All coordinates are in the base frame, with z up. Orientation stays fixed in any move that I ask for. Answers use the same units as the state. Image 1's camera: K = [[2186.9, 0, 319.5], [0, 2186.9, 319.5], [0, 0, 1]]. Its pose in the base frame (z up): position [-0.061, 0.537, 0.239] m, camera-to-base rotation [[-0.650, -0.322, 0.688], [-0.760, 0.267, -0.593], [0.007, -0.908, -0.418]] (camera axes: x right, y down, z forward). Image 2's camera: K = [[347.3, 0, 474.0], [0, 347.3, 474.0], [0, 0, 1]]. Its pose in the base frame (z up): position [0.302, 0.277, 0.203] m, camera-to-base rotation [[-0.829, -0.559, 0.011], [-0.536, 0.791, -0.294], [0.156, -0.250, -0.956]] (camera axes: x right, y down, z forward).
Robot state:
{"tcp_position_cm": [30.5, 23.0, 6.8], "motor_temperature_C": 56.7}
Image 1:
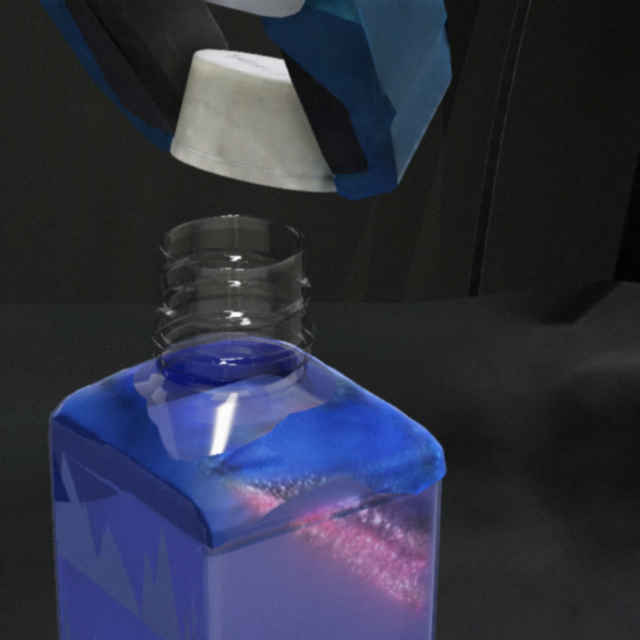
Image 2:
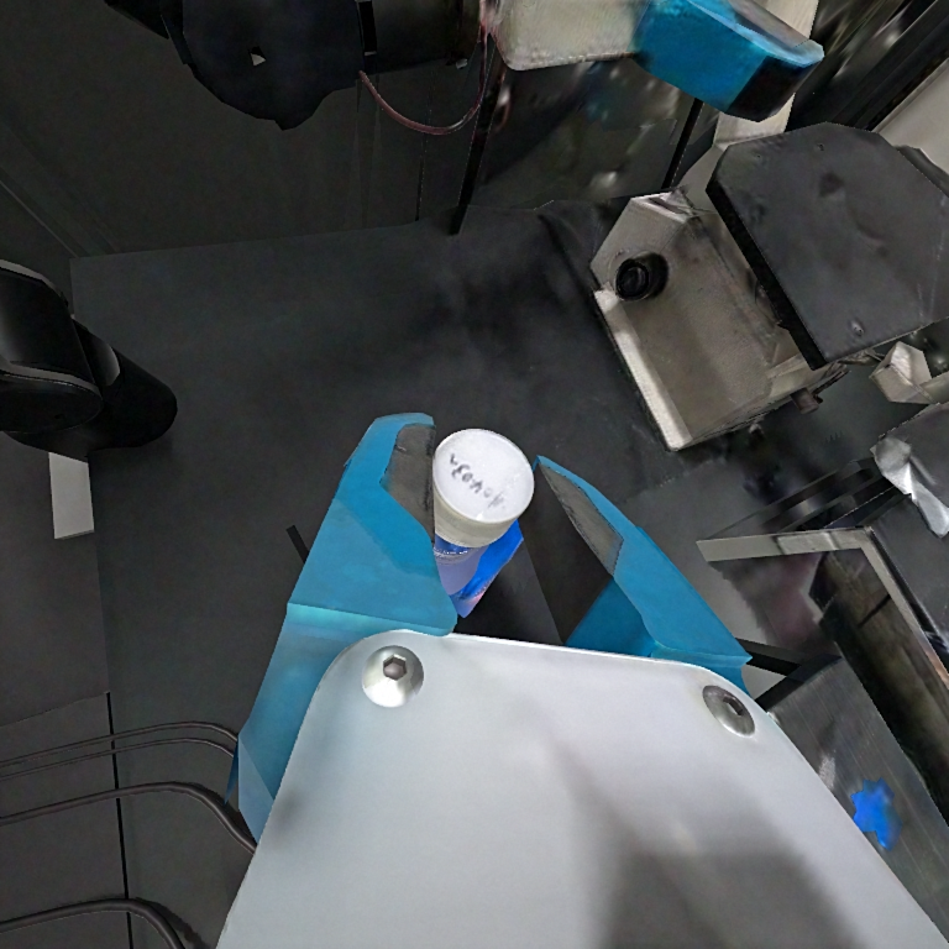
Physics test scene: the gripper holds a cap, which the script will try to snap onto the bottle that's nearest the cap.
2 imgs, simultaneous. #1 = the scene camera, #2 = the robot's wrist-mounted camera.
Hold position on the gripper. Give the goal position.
[30.5, 23.0, 6.8]
